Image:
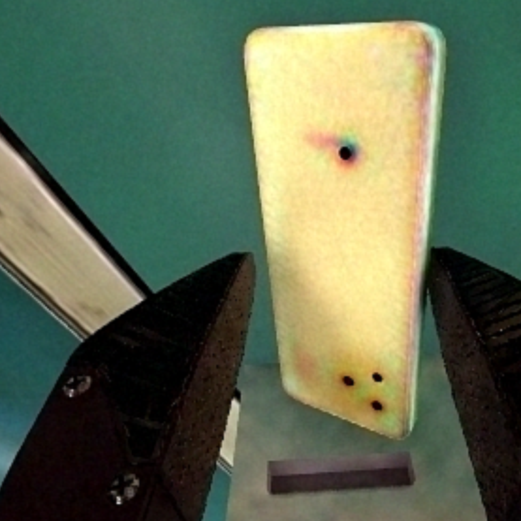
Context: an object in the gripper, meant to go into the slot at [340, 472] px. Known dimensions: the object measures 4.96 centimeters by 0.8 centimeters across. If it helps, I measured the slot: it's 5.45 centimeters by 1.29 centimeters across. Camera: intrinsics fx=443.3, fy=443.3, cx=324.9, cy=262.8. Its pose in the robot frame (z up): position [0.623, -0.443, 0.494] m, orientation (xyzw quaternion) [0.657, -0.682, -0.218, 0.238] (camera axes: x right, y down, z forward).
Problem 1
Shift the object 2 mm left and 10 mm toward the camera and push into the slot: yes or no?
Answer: No. Tilt the object's back end 9.2 degrees toward the camera, pivoting on its leading end. Twist it 31.6 degrees counterclockwise, as seen from its back end. Then make that move, and push it straight in.
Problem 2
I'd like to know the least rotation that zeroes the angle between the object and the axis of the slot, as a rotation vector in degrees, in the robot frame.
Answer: [0, -9, 0]
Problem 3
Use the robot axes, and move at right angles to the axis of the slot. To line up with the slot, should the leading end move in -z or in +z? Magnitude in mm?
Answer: +z, 10 mm
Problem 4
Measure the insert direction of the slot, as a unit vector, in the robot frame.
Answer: [-1.00, -0.01, 0.00]
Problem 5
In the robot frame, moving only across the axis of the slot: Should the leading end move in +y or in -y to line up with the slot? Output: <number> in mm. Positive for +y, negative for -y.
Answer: 3
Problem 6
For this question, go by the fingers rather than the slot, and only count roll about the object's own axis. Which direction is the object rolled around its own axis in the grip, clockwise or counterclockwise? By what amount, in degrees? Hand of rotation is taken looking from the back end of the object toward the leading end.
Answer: Clockwise, 27.6 degrees
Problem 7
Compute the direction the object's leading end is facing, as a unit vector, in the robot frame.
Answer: [-0.99, -0.01, 0.16]
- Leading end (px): (345, 412)
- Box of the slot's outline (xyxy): [266, 451, 416, 495]
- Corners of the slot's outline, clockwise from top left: (268, 460), (409, 451), (416, 485), (266, 495)
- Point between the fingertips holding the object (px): (339, 252)
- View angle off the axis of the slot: 27.0 degrees
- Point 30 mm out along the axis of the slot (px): (338, 427)
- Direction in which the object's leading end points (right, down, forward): [0.04, 0.88, 0.48]
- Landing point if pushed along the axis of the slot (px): (346, 447)
